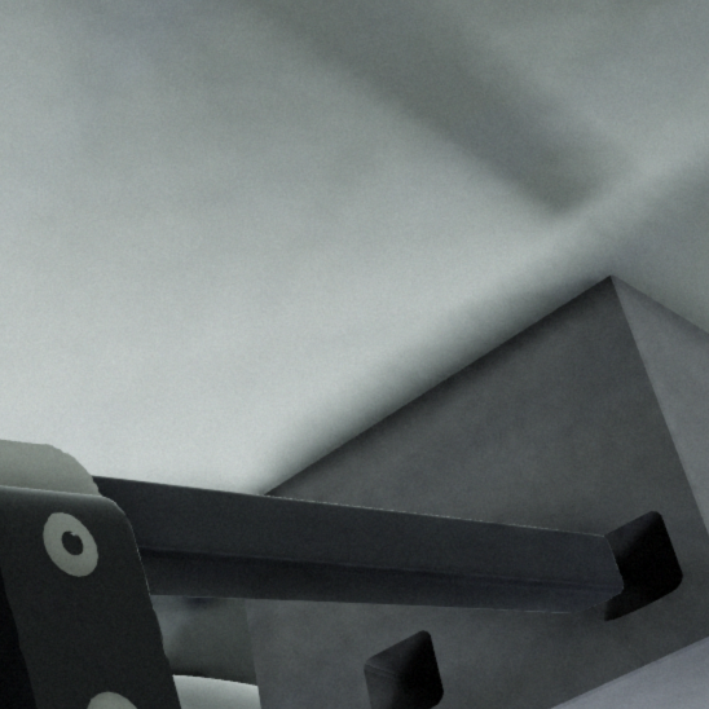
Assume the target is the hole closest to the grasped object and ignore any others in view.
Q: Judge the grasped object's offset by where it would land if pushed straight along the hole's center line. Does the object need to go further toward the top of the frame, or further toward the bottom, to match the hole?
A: Further toward the top
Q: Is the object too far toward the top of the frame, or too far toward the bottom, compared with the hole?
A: Too far toward the bottom
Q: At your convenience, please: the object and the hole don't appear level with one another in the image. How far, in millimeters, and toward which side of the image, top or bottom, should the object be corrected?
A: Toward the top, 2.9 mm
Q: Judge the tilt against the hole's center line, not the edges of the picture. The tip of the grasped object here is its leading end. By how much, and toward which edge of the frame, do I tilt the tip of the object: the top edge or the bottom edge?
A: 11° toward the bottom edge
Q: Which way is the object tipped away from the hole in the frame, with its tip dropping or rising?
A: rising
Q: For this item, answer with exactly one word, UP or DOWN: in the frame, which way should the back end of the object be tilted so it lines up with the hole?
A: UP
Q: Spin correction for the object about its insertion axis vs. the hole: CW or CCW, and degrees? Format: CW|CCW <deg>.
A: CCW 4
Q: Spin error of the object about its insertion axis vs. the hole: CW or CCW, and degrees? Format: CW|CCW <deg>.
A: CW 4
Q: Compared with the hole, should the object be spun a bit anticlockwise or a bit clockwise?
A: anticlockwise
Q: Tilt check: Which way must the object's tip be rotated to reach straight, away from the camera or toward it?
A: The tip must be rotated 6° toward the camera.
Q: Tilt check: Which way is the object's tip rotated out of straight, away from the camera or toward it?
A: The tip is rotated 6° away from the camera.
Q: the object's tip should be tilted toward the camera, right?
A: yes
